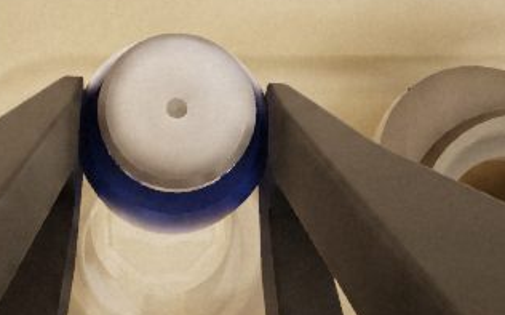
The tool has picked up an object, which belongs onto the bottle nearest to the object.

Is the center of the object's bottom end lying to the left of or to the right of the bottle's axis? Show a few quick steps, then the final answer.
Lower end at (171, 144), bottle at (161, 219)
Gap along the axis ≈ 12.0 mm
Pushed straight on, it lands at (170, 154)
Its miss has a component of 9.8 px right
Scale that way ≈ 6.29 px/mm
Offset = 9.8 / 6.29 = 1.6 mm
Answer: Right

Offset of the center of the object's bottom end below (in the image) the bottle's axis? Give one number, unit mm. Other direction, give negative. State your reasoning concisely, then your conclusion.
Lower end at (171, 144), bottle at (161, 219)
Gap along the axis ≈ 12.0 mm
Pushed straight on, it lands at (170, 154)
Its miss has a component of 64.2 px toward the top of the picture
Scale that way ≈ 6.29 px/mm
Offset = 64.2 / 6.29 = 10.2 mm
Answer: -10.2
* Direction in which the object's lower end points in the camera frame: [0.02, 0.18, 0.98]
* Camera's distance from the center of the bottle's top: 14.6 cm
